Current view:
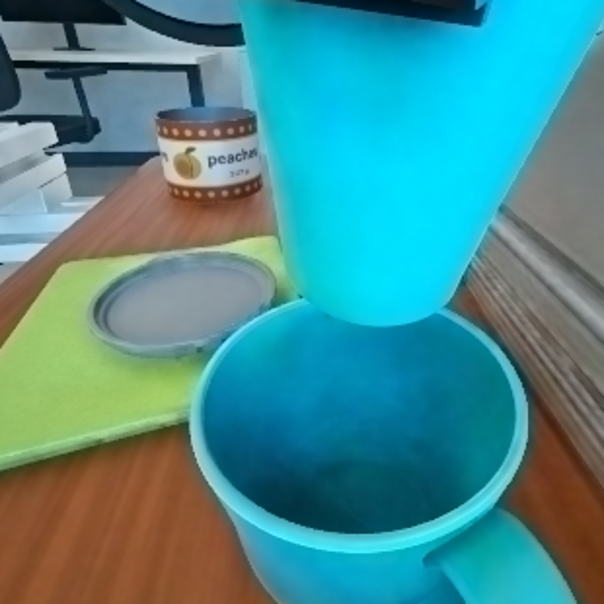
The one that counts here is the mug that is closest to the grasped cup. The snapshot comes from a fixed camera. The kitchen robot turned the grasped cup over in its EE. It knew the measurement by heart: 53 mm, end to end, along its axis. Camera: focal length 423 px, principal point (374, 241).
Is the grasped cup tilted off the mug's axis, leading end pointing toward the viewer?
No
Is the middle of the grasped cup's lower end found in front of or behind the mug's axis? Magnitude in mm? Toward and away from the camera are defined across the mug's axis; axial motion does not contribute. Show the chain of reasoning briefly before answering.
Leading end at (371, 261), mug at (361, 374)
Gap along the axis ≈ 20.4 mm
Pushed straight in, it lands at (369, 353)
Its miss has a component of 21.0 px away from the viewer
Scale that way ≈ 3.68 px/mm
Offset = 21.0 / 3.68 = 5.7 mm
So: Behind, 5.7 mm
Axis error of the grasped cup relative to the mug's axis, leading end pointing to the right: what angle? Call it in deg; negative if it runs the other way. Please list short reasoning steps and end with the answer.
Leading end at (371, 261)
30 mm back along its center line: (400, 90)
If it were straight, that would be at (377, 76)
The difference has a component of 21.3 px to the right
At about 7.36 px/mm, that's 21.3 / 7.36 = 2.9 mm
Its back end leans asin(2.9 / 30) = 6° that way, so its leading end points to the left
So: -6
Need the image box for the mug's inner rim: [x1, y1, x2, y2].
[203, 293, 517, 530]
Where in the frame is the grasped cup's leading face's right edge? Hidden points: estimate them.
(456, 269)
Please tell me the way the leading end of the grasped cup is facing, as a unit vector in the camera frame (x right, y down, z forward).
[-0.12, 0.76, 0.63]
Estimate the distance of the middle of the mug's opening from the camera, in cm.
8.1 cm
